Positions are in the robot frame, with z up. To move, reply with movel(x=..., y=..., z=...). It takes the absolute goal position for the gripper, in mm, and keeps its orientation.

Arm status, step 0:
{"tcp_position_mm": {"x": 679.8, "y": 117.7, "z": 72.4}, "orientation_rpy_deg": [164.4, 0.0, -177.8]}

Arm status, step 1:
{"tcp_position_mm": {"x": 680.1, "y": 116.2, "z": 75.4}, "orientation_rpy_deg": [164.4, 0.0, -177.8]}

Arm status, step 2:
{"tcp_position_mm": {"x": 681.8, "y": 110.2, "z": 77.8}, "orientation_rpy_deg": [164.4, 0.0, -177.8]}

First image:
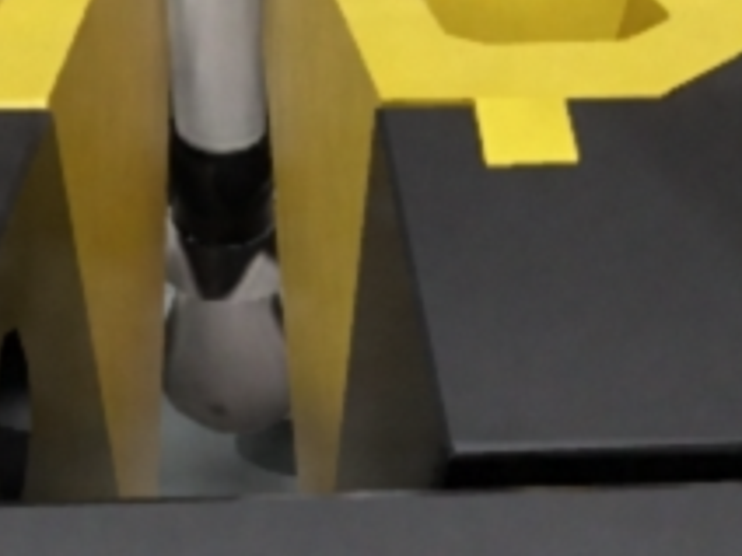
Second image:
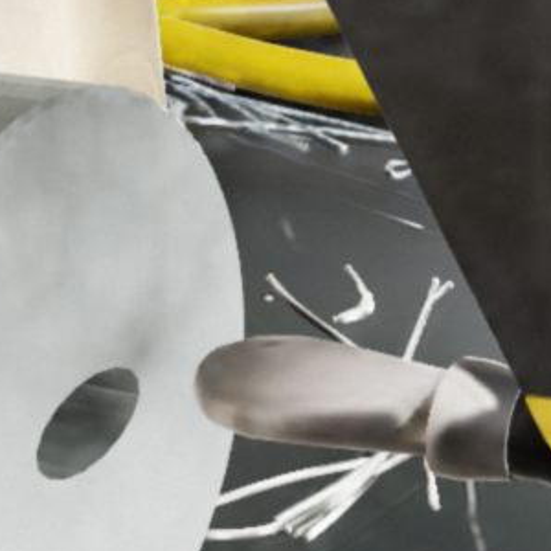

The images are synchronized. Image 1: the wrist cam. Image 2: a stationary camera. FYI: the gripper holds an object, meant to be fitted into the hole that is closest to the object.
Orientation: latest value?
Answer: [164.4, 0.0, -177.8]
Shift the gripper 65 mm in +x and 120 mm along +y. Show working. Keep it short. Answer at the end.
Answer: Now at {"x": 681.8, "y": 110.2, "z": 77.8}
Move by {"x": 65.0, "y": 120.0, "z": 0.0}
x: 681.8 + 65.0 = 746.8
y: 110.2 + 120.0 = 230.2
z: 77.8 + 0.0 = 77.8
Answer: movel(x=746.8, y=230.2, z=77.8)
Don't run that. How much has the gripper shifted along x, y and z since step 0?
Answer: {"x": 2.0, "y": -7.5, "z": 5.4}
